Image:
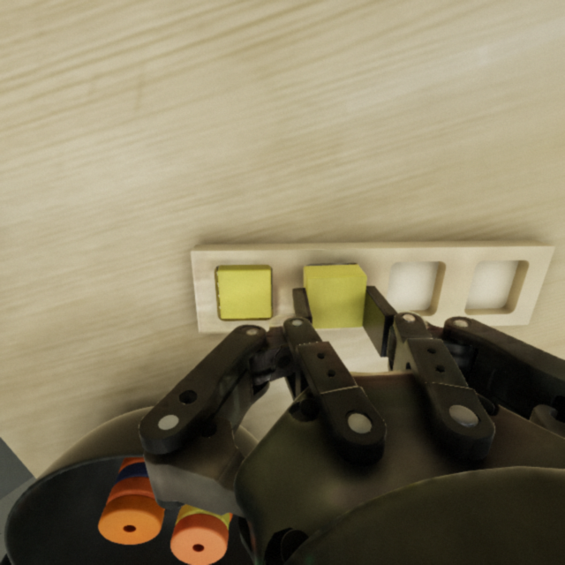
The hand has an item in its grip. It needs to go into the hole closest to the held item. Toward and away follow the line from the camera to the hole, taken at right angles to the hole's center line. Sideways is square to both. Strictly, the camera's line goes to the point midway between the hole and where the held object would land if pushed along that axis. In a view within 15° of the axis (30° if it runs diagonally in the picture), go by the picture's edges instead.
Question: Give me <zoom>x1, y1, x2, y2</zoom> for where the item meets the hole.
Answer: <zoom>270, 200, 420, 350</zoom>
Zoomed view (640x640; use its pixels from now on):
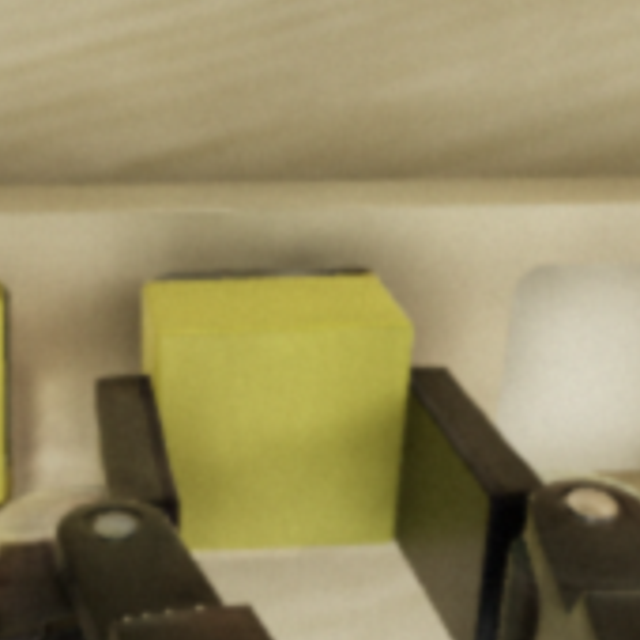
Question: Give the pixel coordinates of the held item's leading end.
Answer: (255, 383)
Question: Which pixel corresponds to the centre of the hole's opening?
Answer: (259, 393)
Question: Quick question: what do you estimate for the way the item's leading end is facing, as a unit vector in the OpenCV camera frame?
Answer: [-0.04, -0.40, 0.92]
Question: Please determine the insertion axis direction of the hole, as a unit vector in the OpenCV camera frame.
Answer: [-0.06, -0.38, 0.92]
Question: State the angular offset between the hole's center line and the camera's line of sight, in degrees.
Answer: 27°
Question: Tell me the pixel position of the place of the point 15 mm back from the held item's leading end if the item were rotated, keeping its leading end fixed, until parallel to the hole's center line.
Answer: (279, 431)
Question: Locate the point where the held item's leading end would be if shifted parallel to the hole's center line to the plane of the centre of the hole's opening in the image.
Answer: (243, 360)
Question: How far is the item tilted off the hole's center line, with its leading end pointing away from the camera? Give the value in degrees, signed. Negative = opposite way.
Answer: -1
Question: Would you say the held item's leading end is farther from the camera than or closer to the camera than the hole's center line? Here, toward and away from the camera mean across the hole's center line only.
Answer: closer
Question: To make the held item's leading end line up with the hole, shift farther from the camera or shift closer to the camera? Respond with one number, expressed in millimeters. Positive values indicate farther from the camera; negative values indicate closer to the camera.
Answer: 5.6
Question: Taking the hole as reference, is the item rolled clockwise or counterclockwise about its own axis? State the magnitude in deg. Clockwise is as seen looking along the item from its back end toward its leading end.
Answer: counterclockwise, 1°
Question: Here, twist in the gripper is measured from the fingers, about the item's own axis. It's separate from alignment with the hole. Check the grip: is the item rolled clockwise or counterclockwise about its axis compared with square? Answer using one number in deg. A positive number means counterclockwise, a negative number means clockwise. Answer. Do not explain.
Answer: 0
